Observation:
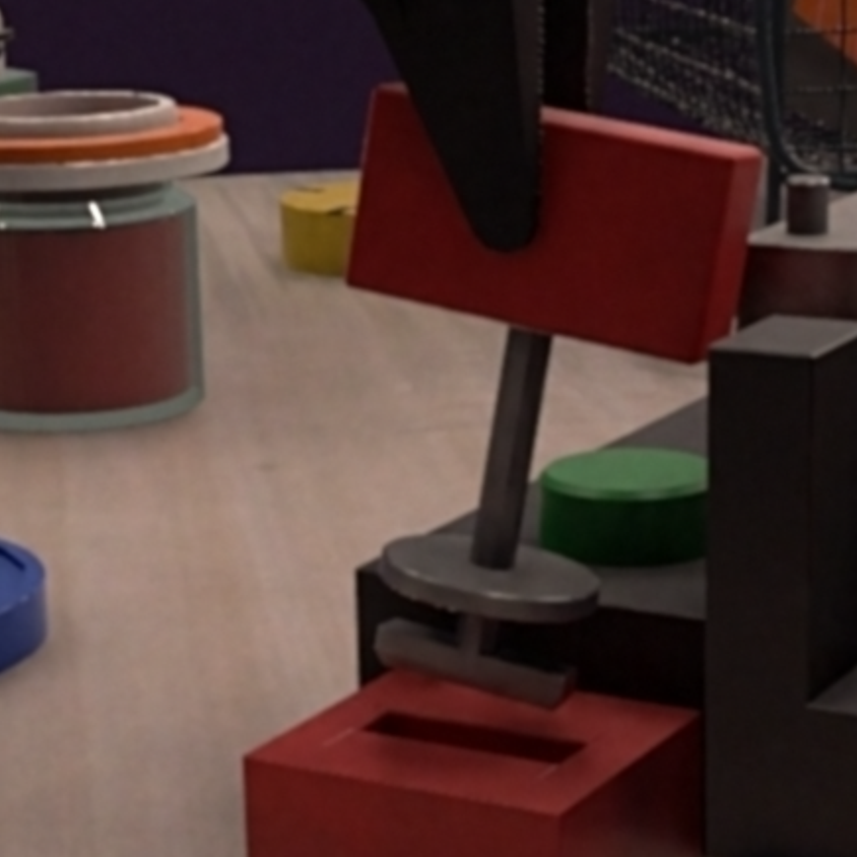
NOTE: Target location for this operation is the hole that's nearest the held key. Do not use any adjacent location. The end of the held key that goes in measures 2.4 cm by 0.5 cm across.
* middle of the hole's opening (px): [470, 735]
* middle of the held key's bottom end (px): [471, 685]
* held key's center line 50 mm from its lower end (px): [541, 272]
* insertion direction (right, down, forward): [0.03, 0.97, 0.25]
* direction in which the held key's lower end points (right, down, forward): [-0.15, 0.96, 0.23]
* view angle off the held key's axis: 73°
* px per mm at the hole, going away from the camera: 2.8
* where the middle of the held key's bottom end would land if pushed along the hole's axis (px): [472, 735]
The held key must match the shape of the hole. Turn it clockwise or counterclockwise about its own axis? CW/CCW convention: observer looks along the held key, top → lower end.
clockwise
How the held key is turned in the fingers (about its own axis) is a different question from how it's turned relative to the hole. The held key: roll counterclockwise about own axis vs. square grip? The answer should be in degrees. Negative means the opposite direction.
7
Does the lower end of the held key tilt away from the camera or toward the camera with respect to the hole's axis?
toward
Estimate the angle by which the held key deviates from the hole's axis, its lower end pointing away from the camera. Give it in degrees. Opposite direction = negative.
-2
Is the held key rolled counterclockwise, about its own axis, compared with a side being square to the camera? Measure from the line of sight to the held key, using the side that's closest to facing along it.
no
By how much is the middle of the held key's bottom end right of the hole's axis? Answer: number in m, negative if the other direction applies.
0.000
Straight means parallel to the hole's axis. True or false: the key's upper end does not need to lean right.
true
